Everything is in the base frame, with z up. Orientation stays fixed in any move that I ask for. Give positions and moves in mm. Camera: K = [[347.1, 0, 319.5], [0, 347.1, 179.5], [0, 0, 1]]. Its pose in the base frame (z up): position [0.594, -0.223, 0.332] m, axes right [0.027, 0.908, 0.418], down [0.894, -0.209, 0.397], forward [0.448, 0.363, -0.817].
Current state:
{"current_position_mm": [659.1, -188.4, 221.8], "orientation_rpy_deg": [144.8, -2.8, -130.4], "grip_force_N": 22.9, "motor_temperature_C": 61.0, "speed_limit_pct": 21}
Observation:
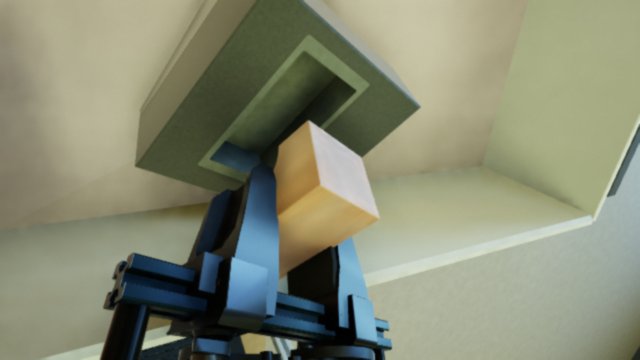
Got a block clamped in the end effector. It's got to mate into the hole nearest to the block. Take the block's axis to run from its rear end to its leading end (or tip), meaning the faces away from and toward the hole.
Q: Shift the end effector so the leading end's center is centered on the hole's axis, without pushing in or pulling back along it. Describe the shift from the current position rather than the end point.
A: [-10.2, 3.5, 4.9]
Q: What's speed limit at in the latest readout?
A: 21%
